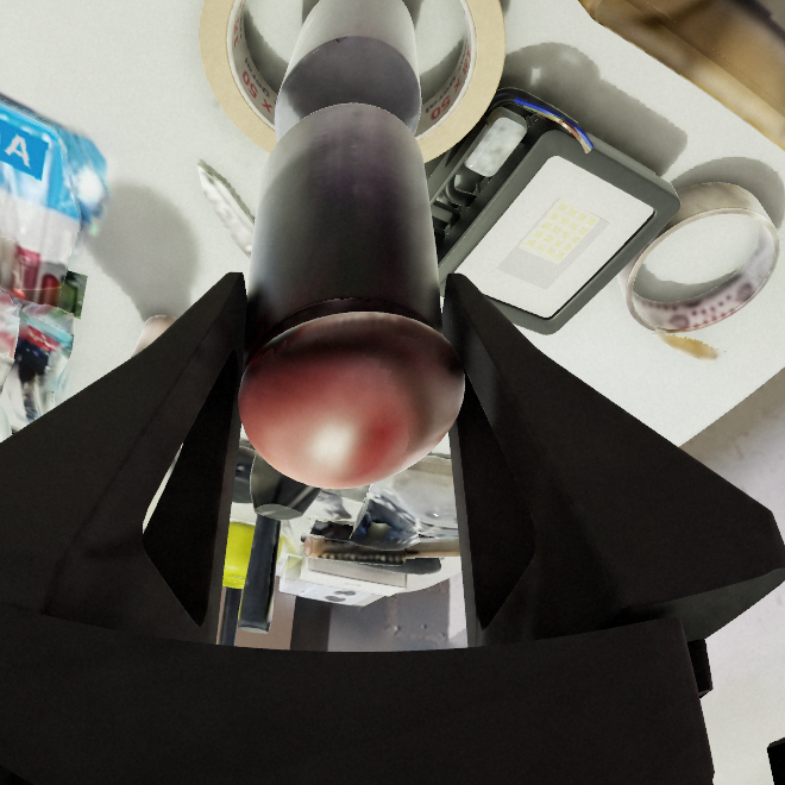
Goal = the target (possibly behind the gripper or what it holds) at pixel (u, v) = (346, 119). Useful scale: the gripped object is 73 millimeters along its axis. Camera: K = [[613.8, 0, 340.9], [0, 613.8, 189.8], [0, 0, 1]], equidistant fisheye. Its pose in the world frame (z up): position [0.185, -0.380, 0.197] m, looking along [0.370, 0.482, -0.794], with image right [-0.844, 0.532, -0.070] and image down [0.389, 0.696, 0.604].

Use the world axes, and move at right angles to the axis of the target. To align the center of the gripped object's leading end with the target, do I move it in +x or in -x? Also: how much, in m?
-x, 0.0033 m

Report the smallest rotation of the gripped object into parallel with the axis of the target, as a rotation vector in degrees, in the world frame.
[-1, 5, 0]

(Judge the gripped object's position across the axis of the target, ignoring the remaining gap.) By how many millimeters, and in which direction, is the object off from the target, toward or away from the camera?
6.4 mm away from the camera

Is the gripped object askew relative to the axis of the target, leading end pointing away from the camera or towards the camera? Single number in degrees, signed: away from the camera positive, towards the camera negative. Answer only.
3.8

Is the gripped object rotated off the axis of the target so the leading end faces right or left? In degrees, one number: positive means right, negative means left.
-3.8

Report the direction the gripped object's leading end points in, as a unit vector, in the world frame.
[0.09, 0.01, -1.00]

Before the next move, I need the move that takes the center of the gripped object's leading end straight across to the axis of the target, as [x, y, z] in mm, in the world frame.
[-3.3, -5.6, 0.0]
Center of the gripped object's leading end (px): (340, 192)
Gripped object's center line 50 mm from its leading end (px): (341, 345)
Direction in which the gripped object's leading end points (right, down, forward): [0.00, -0.56, 0.83]
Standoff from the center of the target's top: 0.0241 m
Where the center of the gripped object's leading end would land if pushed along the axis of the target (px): (346, 139)
